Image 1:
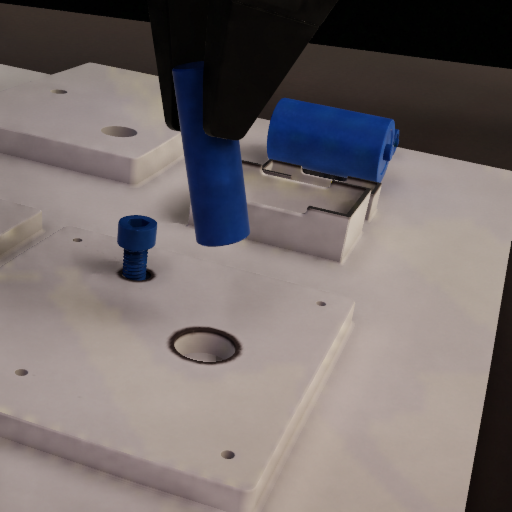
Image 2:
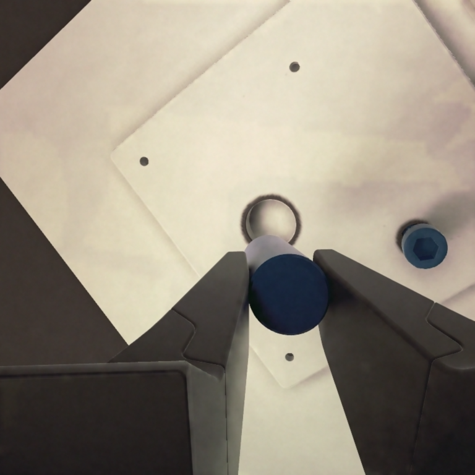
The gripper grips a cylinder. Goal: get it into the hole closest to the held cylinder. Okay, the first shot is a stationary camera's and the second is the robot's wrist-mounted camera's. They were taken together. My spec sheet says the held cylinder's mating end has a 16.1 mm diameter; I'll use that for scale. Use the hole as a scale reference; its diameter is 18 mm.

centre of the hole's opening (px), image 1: (205, 344)
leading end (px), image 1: (223, 238)
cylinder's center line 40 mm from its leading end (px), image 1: (205, 98)
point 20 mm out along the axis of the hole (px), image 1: (211, 284)
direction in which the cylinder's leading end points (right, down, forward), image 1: [0.11, 0.94, 0.33]
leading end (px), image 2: (269, 262)
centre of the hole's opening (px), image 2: (270, 224)
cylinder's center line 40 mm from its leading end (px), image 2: (284, 286)
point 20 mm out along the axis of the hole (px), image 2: (262, 236)
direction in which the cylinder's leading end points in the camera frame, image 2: [-0.02, -0.08, 1.00]
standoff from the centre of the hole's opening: 32 mm
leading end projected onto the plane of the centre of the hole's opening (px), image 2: (280, 238)
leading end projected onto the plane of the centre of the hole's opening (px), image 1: (212, 336)
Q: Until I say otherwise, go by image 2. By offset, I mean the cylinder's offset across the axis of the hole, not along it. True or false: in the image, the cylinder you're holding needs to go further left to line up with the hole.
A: True
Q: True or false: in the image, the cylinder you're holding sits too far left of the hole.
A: False
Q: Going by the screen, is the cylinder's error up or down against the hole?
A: The error is down on the screen.
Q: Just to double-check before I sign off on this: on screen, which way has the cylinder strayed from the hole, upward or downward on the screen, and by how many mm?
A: Downward, 5 mm
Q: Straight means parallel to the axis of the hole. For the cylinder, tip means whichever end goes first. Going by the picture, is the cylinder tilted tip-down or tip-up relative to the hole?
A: tip-down
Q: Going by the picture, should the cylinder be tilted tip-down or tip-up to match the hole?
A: tip-up
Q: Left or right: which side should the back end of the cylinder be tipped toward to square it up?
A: Left
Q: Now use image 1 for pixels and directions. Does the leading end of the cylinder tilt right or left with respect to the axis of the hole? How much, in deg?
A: right, 13°
